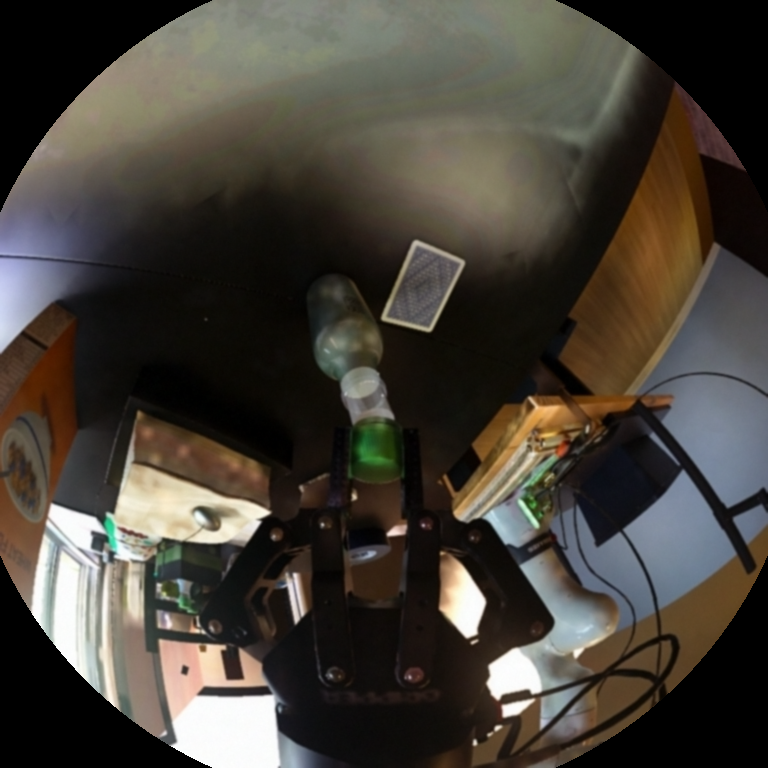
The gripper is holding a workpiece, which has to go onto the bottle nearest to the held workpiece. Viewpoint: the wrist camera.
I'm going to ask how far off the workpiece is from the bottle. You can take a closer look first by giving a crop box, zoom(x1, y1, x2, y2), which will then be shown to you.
zoom(300, 380, 420, 500)
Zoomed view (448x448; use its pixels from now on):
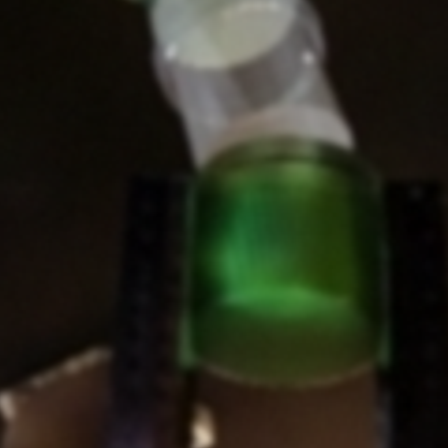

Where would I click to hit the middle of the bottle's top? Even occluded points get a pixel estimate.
[277, 162]

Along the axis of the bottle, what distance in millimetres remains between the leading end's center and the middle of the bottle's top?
3.8 mm

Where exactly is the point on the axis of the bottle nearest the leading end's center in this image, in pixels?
[284, 183]

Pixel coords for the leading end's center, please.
[288, 193]

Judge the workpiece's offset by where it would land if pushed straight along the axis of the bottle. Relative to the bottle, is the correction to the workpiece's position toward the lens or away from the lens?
Toward the lens

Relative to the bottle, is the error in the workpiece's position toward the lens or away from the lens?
Away from the lens

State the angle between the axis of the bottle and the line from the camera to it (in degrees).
50

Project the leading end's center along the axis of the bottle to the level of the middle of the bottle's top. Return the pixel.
[281, 172]

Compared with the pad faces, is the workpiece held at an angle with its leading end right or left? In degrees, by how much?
0°

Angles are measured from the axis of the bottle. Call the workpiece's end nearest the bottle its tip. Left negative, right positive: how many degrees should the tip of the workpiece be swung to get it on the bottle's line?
-17°

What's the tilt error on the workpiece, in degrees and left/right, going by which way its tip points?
17° right

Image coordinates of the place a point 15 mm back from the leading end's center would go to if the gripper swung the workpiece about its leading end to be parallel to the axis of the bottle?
[320, 283]

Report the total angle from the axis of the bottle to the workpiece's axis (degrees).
17
